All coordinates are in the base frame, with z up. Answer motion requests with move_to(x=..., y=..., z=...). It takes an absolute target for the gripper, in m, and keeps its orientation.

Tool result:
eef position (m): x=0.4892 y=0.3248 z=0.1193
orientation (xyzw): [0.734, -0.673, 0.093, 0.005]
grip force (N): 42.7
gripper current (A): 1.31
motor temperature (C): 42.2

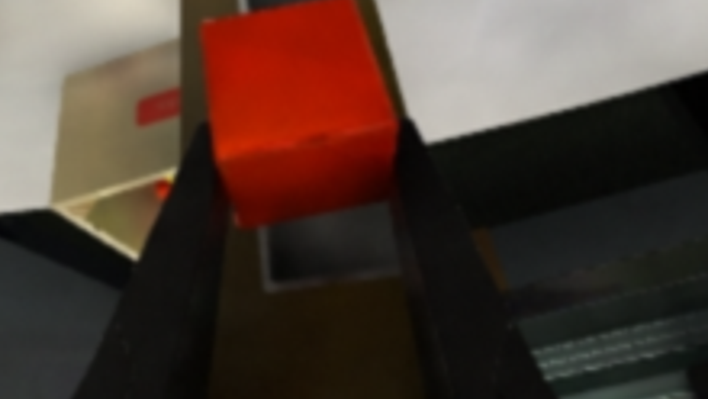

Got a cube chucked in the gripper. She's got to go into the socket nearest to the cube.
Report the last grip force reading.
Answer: 42.7 N
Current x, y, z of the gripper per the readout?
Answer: x=0.4892 y=0.3248 z=0.1193
